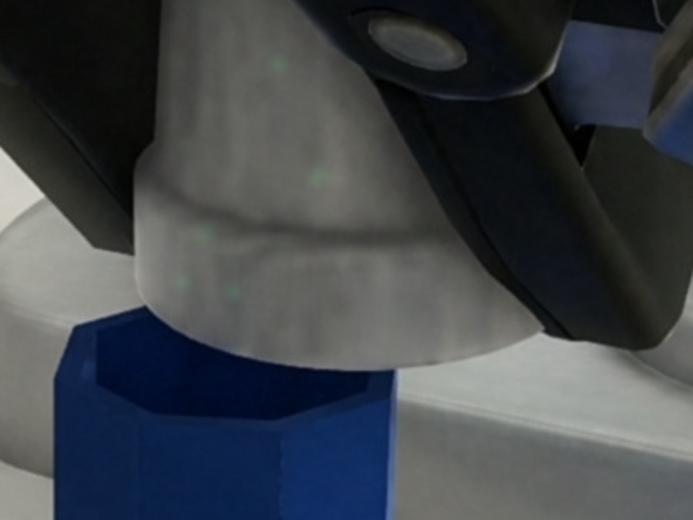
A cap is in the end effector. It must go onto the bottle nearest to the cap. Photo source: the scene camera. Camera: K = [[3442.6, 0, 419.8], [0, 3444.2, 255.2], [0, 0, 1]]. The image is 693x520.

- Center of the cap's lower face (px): [357, 280]
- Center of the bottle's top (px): [229, 359]
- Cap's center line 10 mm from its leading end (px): [359, 117]
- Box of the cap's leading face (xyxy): [135, 198, 577, 373]
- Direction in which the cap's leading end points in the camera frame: [-0.02, 0.92, 0.39]
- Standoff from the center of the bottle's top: 3.4 mm
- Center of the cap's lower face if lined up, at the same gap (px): [230, 303]
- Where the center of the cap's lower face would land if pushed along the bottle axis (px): [355, 335]

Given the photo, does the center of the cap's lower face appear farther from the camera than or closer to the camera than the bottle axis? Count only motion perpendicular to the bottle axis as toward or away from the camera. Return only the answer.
Farther

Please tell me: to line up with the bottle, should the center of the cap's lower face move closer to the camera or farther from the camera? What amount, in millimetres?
Closer, 3.8 mm

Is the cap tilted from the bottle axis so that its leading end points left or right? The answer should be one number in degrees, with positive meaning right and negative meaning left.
1

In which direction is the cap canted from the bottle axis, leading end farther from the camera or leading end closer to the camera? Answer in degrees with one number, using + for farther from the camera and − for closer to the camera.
1
